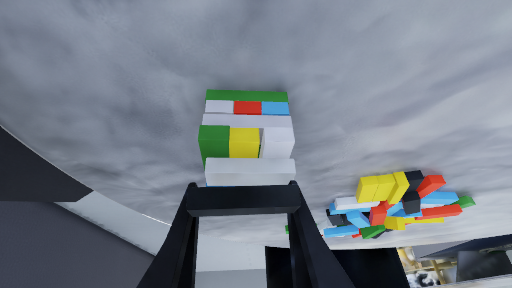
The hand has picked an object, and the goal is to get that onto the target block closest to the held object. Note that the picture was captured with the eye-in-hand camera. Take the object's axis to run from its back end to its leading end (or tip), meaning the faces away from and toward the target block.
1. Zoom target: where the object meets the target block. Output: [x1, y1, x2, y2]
[150, 80, 320, 250]
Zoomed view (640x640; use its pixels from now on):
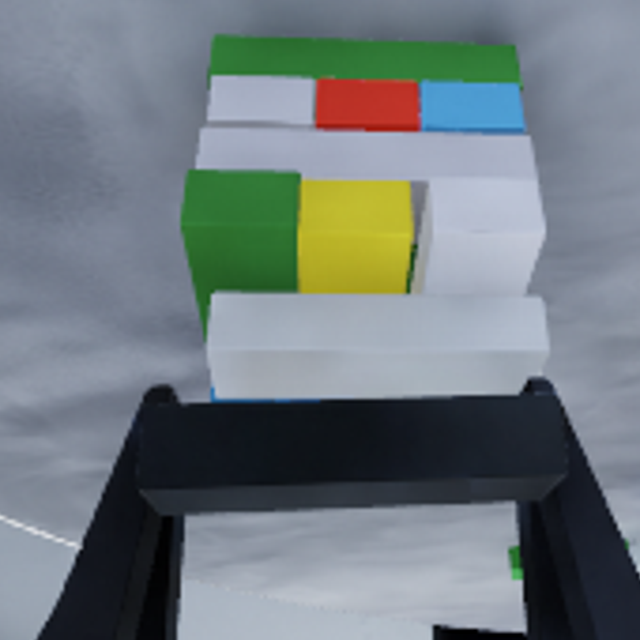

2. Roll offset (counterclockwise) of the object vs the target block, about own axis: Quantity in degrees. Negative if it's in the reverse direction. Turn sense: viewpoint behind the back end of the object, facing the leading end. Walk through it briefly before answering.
Across its leading end, its midline runs from (153,422) to (545,410)
Matched to the target block, that would run from (153,421) to (545,411)
So it's rolled about 1° counterclockwise
Answer: 1

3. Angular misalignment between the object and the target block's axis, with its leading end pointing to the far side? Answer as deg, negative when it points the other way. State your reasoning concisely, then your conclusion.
If it were straight, the object would be seen about 66° from end-on
It's seen about 73° from end-on
Its back end leans 73 - 66 = 7° to the far side, so its leading end points to the near side
Answer: -7

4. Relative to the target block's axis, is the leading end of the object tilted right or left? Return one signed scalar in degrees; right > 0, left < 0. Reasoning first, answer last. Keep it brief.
Leading end at (353,416)
10 mm back along its center line: (355,494)
If it were straight, that would be at (353,491)
The difference has a component of 1.6 px right
At about 8.04 px/mm, that's 1.6 / 8.04 = 0.2 mm
Its back end leans asin(0.2 / 10) = 1° that way, so its leading end points left
Answer: -1

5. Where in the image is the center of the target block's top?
(354,265)

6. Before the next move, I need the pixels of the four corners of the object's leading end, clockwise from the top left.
(141,403), (559,391), (533,428), (164,440)

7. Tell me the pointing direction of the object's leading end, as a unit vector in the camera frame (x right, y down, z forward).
[-0.05, -0.88, 0.47]

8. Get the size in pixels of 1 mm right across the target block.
6.9

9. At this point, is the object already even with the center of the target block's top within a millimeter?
no

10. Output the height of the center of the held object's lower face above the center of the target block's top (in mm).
23.7 mm

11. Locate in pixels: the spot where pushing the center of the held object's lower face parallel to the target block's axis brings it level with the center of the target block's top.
(352,266)

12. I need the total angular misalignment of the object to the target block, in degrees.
8°
